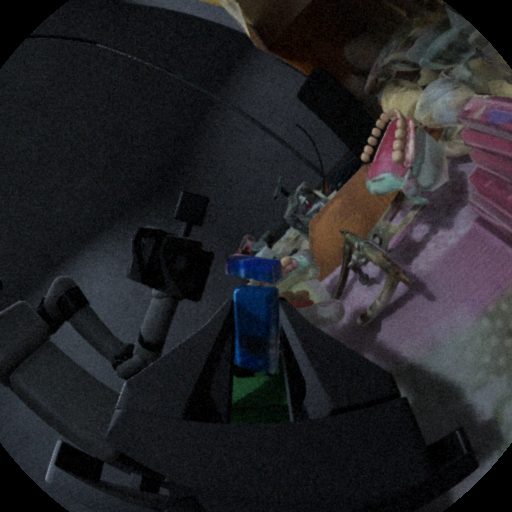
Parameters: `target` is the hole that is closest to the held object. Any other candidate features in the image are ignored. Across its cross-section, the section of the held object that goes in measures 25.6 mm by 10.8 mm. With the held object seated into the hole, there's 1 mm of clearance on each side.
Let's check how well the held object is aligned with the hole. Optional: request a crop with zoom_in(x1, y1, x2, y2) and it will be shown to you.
zoom_in(180, 230, 370, 420)
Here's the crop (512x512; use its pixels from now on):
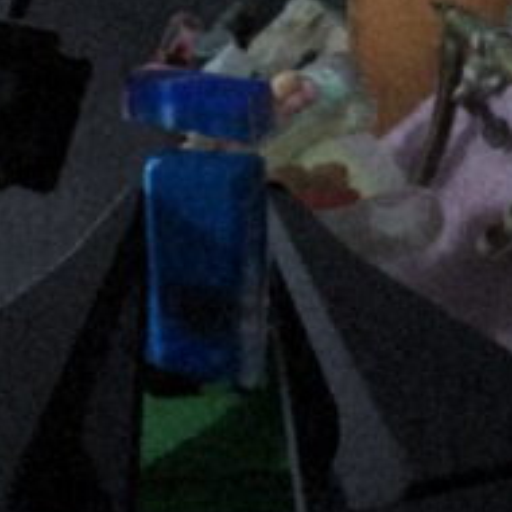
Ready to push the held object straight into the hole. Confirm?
Not yet. Roll the held object 27° counterclockwise, as seen from its back end. Then guide it straight in.
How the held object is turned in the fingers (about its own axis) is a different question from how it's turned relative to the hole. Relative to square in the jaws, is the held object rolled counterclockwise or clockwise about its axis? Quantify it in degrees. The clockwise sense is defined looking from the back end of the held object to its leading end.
19° clockwise
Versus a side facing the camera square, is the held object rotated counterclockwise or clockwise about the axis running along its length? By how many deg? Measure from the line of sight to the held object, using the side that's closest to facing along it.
17° clockwise
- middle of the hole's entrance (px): (205, 375)
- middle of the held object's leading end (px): (206, 368)
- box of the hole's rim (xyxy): [143, 353, 267, 398]
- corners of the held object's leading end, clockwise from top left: (162, 344), (264, 368), (254, 395), (146, 368)
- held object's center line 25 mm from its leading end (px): (209, 280)
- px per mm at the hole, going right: 4.5
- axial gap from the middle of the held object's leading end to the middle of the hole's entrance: 2.2 mm
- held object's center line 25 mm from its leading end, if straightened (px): (211, 282)
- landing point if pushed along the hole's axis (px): (205, 375)
